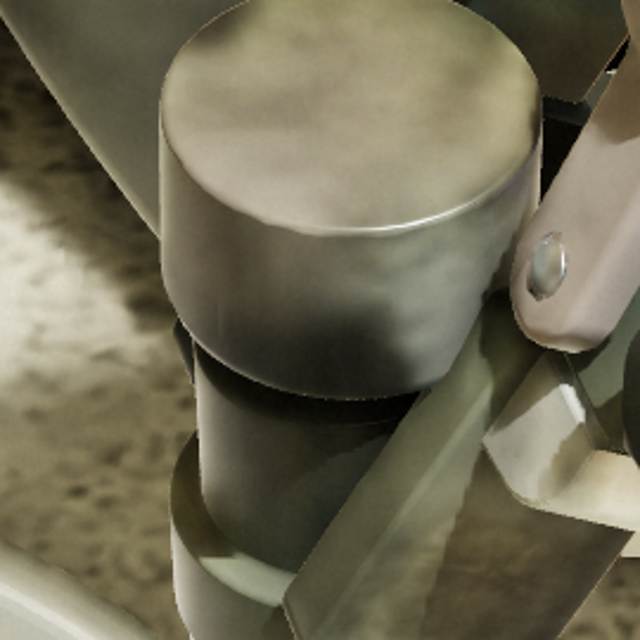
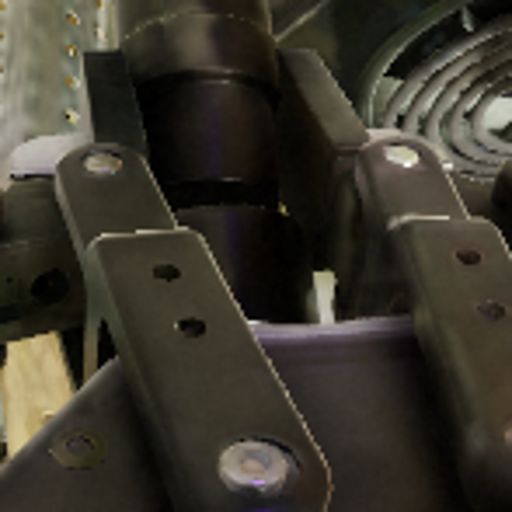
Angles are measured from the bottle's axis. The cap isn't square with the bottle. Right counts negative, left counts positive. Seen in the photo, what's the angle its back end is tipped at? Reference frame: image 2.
-3°
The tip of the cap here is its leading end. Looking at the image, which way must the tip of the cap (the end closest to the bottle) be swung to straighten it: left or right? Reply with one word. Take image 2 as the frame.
right
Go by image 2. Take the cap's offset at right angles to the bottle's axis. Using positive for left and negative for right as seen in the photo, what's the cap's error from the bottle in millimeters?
-1 mm
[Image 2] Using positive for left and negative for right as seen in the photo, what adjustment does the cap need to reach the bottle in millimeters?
+1 mm
